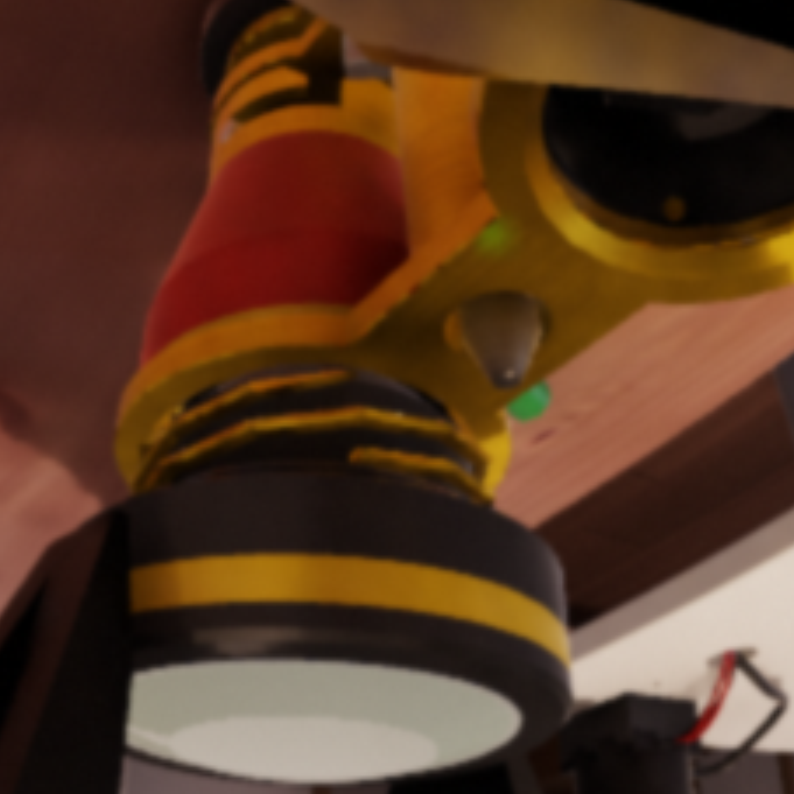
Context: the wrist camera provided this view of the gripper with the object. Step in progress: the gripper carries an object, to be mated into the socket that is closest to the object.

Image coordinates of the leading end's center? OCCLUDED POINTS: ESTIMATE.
[314, 432]
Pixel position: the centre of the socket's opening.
[312, 467]
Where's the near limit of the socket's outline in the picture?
[313, 370]
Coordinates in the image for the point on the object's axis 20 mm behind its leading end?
[308, 593]
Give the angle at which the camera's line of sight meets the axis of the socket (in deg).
59
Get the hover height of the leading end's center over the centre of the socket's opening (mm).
8
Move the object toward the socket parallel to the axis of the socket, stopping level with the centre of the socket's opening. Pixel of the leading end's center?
[314, 375]
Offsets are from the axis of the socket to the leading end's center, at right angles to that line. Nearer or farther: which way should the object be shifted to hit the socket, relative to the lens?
Farther
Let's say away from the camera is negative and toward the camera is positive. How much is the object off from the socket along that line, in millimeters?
+21 mm
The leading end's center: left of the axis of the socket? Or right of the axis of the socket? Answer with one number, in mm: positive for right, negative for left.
0
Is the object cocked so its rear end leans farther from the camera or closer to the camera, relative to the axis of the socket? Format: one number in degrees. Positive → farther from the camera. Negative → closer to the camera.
0
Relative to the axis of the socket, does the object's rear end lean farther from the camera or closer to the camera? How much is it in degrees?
0°
